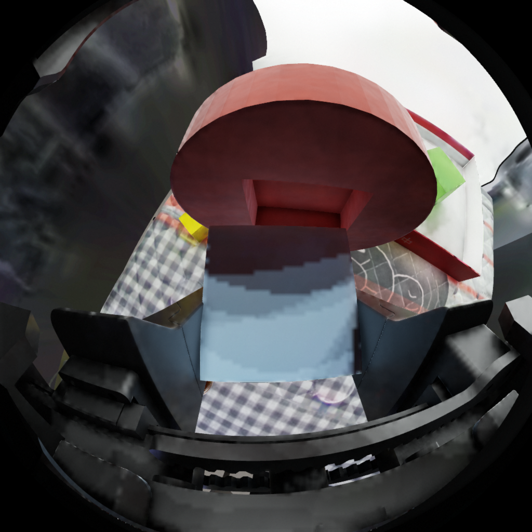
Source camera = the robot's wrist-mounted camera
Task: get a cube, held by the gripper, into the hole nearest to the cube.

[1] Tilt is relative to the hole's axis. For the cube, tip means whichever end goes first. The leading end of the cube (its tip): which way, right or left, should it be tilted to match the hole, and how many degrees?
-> Right, 7.1°
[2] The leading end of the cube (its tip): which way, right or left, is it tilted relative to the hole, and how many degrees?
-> Left, 7.1°
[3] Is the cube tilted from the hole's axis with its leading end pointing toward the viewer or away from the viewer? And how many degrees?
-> Away, 6.7 deg
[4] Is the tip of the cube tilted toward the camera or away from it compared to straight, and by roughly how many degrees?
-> Away from the camera, 6.7°
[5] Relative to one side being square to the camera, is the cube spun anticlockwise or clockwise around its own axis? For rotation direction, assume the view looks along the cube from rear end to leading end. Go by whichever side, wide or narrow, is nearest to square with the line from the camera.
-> Clockwise
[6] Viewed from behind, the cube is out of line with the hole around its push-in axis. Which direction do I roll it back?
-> Counterclockwise
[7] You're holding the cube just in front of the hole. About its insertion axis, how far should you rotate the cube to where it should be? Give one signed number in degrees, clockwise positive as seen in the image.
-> -4.8°
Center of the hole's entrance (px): (302, 214)
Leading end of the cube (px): (274, 253)
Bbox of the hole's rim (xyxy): [239, 179, 375, 238]
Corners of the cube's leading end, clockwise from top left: (207, 225), (346, 227), (314, 271), (226, 271)
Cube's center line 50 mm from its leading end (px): (276, 350)
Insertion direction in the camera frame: [0.10, -0.97, 0.22]
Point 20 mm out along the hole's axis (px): (300, 249)
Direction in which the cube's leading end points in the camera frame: [-0.01, -0.94, 0.34]
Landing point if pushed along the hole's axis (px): (277, 215)
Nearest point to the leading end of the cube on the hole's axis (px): (300, 253)
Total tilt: 9.7 deg
